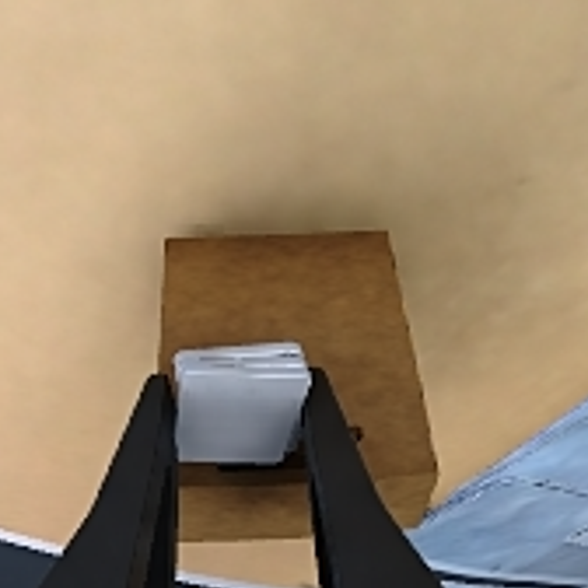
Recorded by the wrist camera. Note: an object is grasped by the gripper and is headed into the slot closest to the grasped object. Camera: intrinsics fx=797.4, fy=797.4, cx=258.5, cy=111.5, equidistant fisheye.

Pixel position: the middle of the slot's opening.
(291, 449)

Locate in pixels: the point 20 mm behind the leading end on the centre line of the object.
(241, 403)

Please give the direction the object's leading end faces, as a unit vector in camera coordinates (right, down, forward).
[-0.01, 0.76, 0.65]

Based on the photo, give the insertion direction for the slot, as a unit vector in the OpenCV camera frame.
[0.00, 0.80, 0.60]

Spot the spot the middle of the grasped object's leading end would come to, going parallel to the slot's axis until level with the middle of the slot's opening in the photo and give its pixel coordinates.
(242, 451)

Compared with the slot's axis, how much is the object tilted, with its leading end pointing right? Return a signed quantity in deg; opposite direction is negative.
-1

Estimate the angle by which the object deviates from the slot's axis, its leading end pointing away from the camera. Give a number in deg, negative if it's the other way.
4
